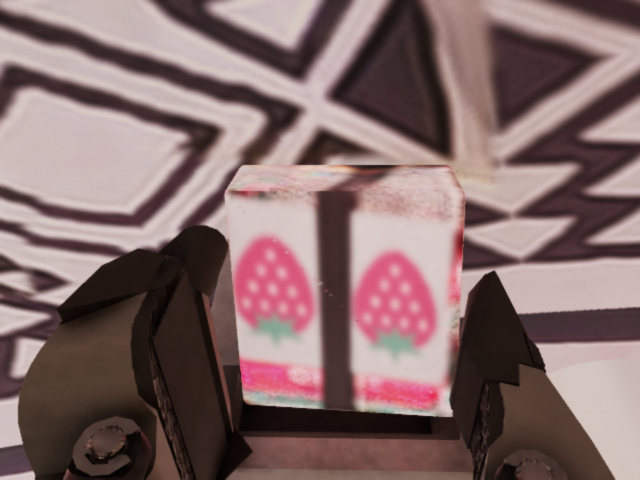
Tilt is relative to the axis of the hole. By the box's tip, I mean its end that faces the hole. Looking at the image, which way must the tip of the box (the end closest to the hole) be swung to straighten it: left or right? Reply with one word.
right
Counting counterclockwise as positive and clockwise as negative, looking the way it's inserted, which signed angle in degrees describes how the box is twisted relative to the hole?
-2°
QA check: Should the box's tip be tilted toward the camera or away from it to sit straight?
The tip should be tilted 16° away from the camera.
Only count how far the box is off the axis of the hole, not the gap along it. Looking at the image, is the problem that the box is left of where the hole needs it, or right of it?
It's right of it.
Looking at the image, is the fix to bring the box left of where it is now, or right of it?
The fix is to bring it left.
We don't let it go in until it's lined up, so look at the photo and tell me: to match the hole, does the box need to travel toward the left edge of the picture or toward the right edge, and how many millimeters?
Toward the left edge, 3.6 mm
